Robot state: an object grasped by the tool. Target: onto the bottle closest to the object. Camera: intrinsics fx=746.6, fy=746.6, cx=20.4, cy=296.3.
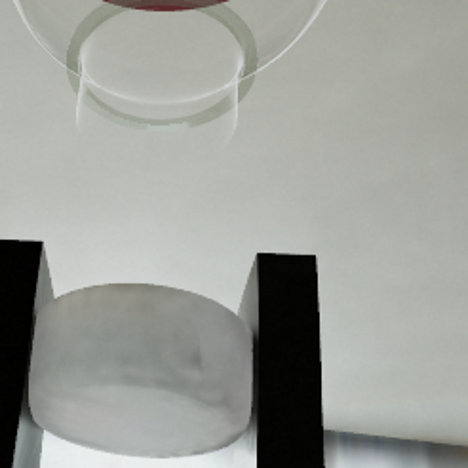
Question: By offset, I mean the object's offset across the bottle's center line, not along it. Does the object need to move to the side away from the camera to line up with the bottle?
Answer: No
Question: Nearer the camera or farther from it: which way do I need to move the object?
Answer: Nearer the camera.
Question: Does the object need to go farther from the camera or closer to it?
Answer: Closer to the camera, by 6 mm.
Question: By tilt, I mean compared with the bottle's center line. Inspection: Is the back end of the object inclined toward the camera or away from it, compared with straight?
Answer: The back end is inclined 3° toward the camera.
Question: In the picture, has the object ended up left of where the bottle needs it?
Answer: No
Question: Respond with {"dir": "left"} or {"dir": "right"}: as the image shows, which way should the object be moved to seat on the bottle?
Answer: {"dir": "left"}
